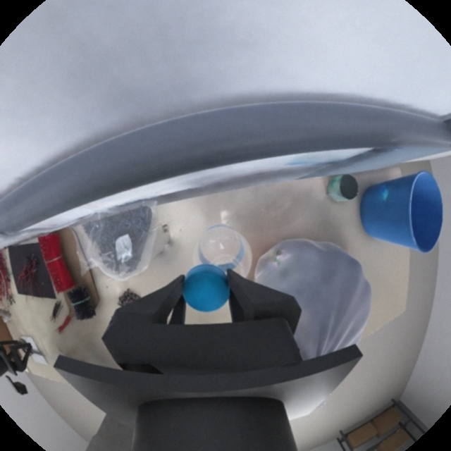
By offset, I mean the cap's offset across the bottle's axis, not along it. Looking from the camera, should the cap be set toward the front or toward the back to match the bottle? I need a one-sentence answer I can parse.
It should be set toward the front.
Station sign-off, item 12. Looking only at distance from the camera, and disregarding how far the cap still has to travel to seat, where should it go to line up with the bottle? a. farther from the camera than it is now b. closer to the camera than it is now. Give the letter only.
b
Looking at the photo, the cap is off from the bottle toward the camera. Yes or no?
No
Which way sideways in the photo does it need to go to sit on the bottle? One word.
right
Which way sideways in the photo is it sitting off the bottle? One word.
left
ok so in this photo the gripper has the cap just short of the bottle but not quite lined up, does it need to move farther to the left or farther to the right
farther to the right
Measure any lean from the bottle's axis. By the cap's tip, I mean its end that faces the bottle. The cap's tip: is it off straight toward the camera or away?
Toward, by 5.8°.
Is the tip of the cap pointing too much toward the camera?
Yes
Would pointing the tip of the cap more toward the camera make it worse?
Yes
